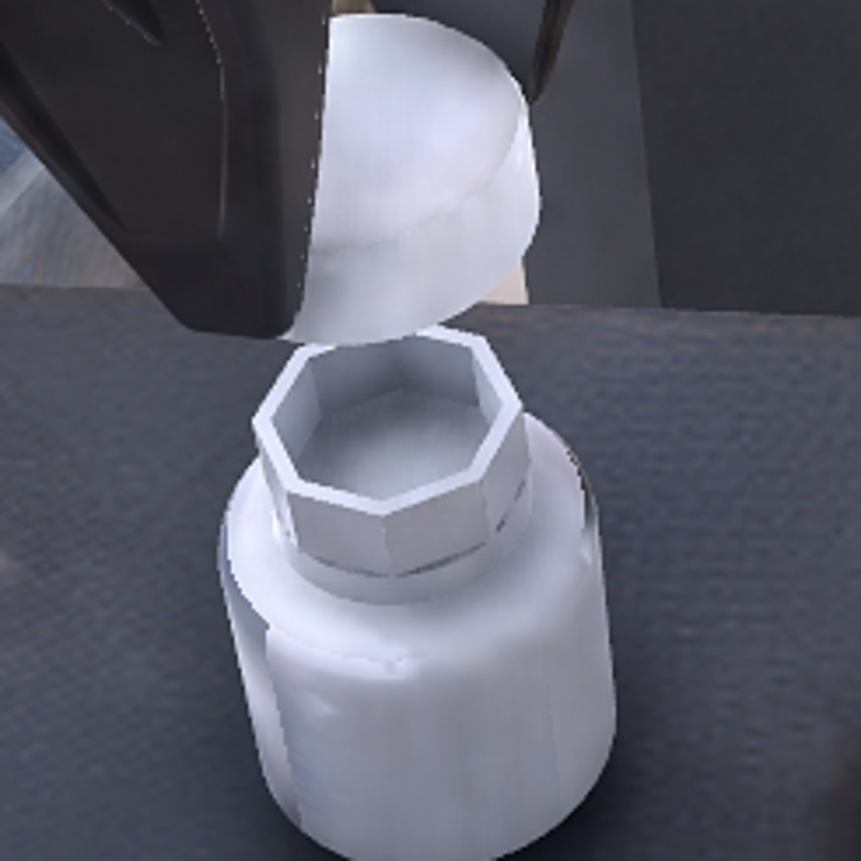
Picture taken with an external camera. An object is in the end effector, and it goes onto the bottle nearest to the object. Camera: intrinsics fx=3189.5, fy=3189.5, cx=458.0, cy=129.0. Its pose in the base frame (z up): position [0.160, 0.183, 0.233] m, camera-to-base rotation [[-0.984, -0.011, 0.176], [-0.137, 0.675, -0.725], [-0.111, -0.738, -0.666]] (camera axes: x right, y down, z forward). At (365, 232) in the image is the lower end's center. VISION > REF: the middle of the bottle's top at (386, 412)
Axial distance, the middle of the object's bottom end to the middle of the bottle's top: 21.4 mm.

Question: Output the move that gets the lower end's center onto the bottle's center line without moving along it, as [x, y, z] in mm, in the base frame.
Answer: [1.3, -1.0, 0.0]

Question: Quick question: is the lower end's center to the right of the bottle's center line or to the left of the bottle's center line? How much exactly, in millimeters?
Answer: Right, 1.0 mm

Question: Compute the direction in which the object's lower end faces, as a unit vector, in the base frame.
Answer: [-0.03, 0.01, -1.00]

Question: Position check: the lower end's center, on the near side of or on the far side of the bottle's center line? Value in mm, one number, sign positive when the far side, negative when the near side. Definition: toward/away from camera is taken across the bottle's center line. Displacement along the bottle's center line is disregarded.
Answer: -1.3

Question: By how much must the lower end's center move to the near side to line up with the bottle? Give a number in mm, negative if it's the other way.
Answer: -1.3

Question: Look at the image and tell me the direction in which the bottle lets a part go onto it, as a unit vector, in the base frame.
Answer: [0.00, 0.00, -1.00]

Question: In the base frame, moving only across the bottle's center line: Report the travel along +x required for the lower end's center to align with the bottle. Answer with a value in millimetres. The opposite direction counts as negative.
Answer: 1.3

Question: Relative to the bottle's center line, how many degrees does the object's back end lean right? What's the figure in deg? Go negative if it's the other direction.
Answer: -1
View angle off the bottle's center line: 43°
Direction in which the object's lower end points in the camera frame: [0.14, 0.74, 0.66]
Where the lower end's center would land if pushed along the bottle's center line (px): (400, 421)
